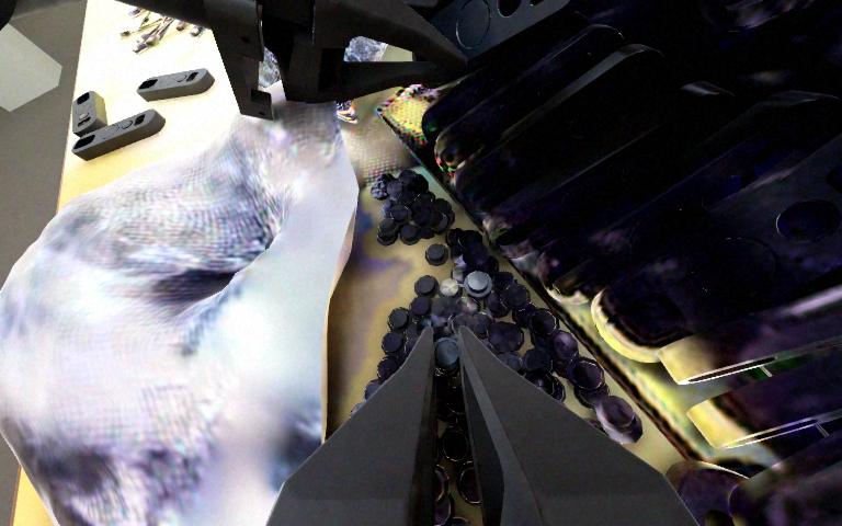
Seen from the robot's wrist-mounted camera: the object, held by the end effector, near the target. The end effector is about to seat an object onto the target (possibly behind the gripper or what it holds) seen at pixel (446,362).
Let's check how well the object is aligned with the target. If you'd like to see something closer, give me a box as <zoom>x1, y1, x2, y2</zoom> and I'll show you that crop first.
<zoom>390, 300, 500, 410</zoom>
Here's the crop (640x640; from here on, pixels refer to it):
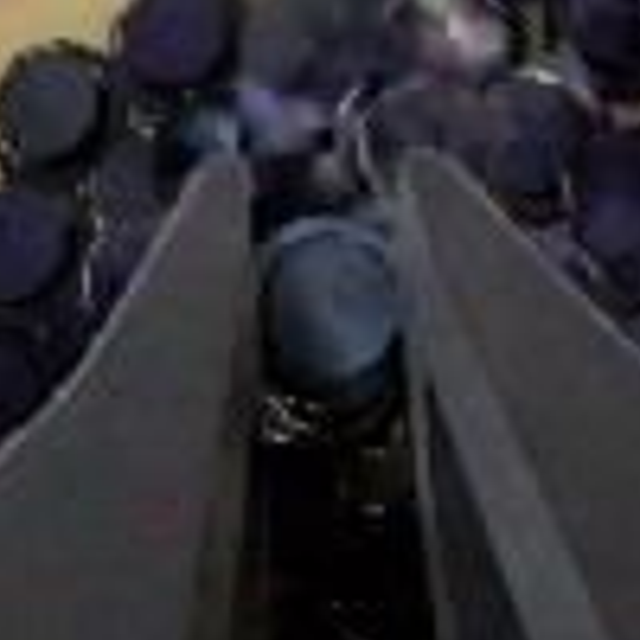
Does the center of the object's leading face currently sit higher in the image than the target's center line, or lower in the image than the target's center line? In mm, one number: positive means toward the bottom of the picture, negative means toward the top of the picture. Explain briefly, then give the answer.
Leading end at (328, 312), target at (326, 362)
Gap along the axis ≈ 6.0 mm
Pushed straight on, it lands at (338, 324)
Its miss has a component of 37.5 px toward the top of the picture
Scale that way ≈ 14.11 px/mm
Offset = 37.5 / 14.11 = 2.7 mm
=> -2.7
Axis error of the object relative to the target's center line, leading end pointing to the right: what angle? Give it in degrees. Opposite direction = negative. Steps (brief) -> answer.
Leading end at (328, 312)
10 mm back along its center line: (333, 299)
If it were straight, that would be at (309, 288)
The difference has a component of 23.5 px to the right
At about 15.1 px/mm, that's 23.5 / 15.1 = 1.6 mm
Its tail end leans asin(1.6 / 10) = 9° that way, so its leading end points to the left
=> -9
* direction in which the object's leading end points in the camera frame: [0.05, 0.38, 0.92]
